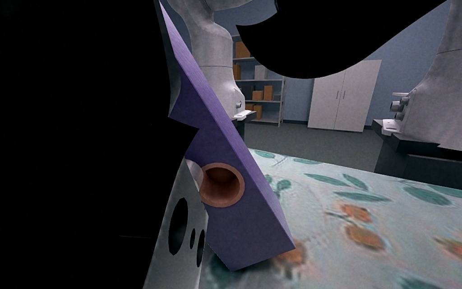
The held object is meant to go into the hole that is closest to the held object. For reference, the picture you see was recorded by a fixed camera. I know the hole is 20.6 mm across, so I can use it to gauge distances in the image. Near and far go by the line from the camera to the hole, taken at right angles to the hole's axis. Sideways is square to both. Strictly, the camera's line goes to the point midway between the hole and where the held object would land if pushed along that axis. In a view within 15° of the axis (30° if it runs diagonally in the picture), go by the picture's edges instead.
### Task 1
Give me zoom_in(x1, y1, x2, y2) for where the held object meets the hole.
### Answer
zoom_in(100, 80, 290, 270)
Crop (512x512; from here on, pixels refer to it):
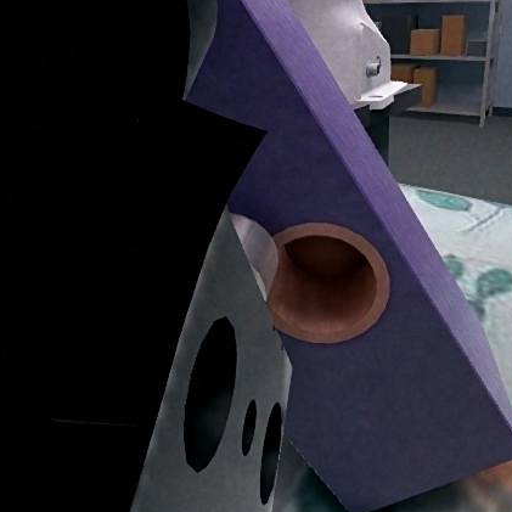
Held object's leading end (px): (232, 251)
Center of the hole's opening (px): (319, 286)
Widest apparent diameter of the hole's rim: 114 px
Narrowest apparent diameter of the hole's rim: 97 px
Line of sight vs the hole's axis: 34.1 degrees
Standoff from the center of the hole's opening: 0.1 cm
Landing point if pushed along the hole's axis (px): (234, 247)
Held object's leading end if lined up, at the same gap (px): (319, 290)

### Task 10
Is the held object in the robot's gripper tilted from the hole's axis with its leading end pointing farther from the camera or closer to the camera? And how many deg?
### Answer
6.9 degrees closer

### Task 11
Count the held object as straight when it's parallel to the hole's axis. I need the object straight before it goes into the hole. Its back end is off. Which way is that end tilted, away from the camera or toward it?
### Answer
Away from the camera.

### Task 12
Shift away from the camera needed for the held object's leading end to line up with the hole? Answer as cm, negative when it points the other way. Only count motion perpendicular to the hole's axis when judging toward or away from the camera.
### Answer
0.2

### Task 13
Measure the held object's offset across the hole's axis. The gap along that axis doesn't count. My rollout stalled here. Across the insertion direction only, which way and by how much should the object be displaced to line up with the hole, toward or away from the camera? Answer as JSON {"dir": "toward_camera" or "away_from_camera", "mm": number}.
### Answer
{"dir": "away_from_camera", "mm": 2}

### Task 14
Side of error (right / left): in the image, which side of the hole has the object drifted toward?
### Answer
Left

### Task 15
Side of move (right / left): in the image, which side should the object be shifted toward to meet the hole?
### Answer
Right
